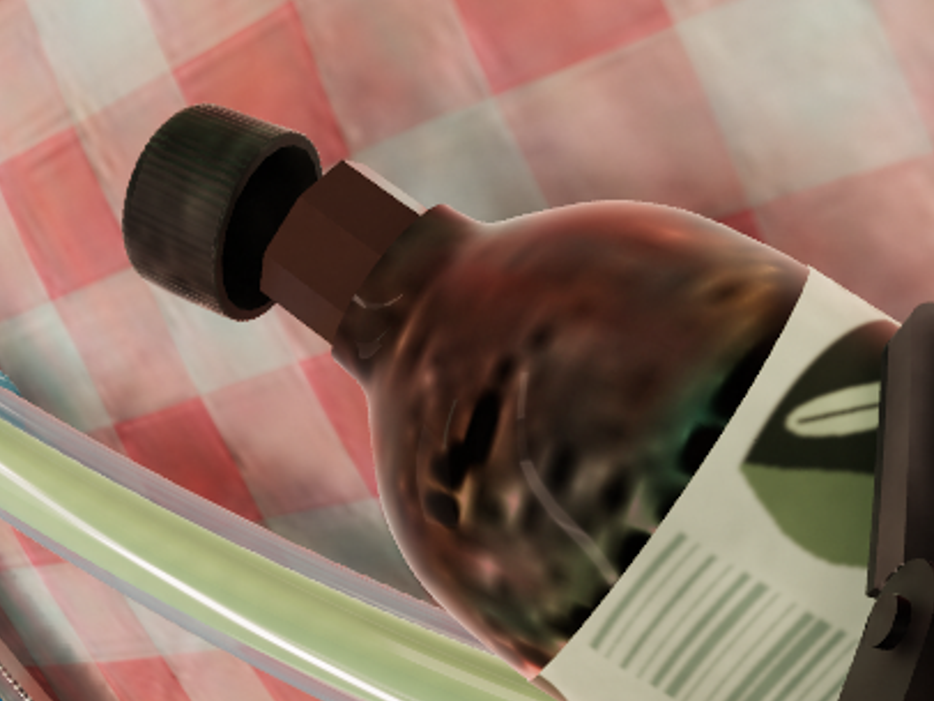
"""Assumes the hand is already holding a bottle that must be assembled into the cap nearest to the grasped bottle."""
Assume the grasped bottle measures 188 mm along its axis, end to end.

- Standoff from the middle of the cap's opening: 5.7 mm

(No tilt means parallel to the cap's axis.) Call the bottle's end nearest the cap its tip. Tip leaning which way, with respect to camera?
Toward the camera.

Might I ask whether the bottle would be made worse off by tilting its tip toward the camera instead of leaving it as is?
Yes
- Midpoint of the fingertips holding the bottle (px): [826, 505]
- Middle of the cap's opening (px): [272, 228]

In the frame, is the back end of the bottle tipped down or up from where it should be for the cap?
down
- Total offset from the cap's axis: 2.4 mm
